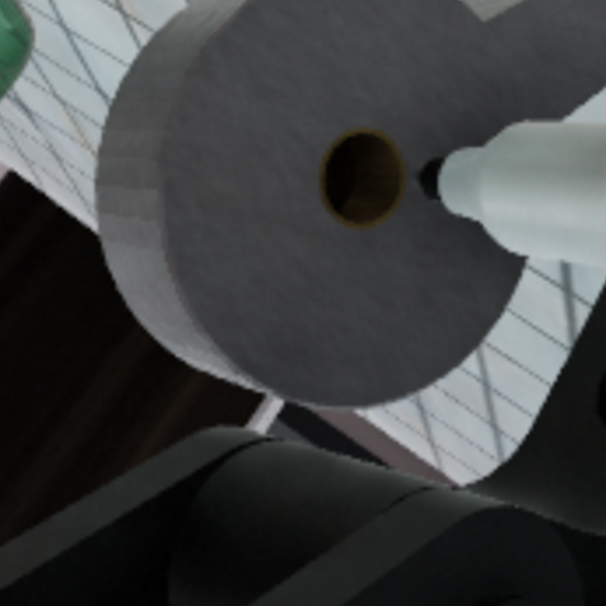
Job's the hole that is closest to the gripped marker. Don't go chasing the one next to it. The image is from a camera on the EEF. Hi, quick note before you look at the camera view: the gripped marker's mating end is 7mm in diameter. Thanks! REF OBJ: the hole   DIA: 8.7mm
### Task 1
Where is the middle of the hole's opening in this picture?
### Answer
[362, 177]
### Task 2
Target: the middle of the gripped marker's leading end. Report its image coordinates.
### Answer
[419, 178]
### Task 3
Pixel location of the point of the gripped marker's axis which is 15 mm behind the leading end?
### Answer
[516, 186]
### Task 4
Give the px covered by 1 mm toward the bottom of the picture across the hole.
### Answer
10.5
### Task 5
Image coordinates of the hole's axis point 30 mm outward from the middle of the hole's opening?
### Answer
[513, 188]
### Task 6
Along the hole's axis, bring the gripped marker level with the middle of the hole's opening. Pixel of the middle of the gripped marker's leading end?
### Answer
[411, 177]
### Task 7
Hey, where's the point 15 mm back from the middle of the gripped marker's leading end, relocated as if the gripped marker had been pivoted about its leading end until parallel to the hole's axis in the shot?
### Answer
[493, 183]
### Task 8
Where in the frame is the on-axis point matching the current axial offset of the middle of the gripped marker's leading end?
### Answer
[370, 178]
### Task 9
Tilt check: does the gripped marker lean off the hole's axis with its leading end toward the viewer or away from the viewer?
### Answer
Toward
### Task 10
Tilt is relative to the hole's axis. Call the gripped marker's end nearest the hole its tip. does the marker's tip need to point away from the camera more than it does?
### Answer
yes
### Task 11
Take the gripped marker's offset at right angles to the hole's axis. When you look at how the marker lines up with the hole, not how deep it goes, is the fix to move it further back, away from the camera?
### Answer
No
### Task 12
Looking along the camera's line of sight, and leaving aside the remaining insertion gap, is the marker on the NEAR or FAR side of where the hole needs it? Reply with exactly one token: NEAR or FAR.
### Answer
FAR
